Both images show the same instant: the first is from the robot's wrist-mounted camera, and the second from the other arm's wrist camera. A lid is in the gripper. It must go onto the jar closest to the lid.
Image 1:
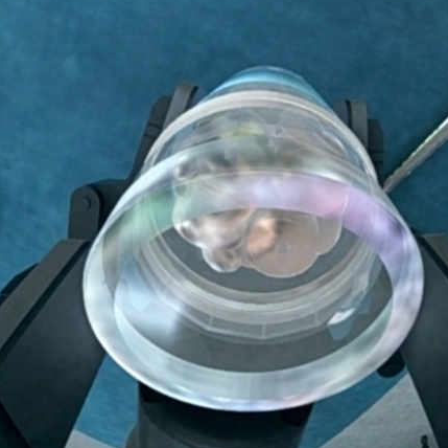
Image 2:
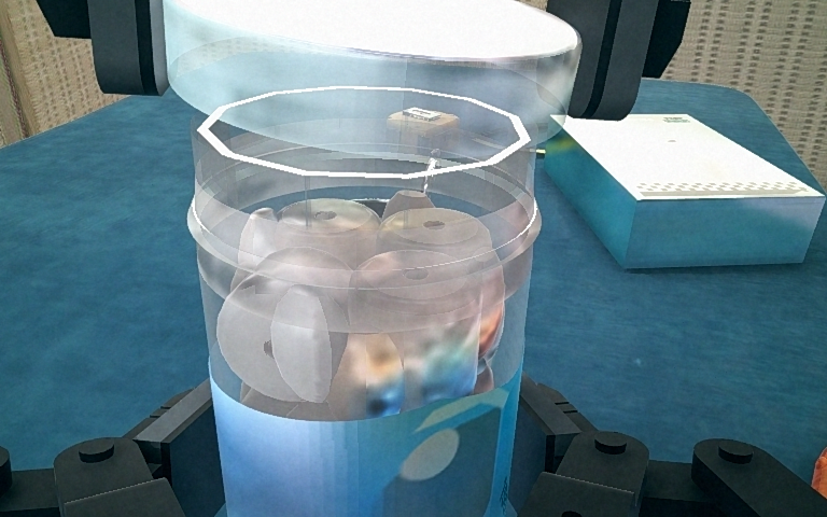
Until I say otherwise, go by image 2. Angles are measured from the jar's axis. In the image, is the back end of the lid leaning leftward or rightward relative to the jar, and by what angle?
Rightward, 6°
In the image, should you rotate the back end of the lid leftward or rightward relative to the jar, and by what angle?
Leftward, 6°
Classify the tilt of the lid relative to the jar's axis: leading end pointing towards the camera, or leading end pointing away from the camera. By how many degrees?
3° away
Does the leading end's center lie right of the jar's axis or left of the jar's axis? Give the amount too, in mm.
0 mm
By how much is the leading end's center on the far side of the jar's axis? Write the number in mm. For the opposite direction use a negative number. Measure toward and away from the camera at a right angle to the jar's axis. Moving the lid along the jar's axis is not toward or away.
-3
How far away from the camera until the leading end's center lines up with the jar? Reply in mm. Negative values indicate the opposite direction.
+3
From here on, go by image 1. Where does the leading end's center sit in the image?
(253, 284)
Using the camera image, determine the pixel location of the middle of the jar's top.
(257, 249)
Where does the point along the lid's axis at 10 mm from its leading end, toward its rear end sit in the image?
(254, 325)
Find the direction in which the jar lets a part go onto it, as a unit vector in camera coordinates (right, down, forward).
[0.16, -0.35, 0.93]
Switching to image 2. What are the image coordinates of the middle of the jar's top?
(371, 120)
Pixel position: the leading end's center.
(372, 82)
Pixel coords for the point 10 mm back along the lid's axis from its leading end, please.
(379, 9)
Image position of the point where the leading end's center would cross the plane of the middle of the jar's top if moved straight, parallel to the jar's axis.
(373, 127)
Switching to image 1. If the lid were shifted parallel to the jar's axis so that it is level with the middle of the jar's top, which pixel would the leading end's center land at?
(256, 263)
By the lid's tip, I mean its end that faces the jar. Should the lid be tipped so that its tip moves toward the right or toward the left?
Its tip should move toward the right.
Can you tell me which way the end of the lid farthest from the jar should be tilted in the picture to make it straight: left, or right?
Left
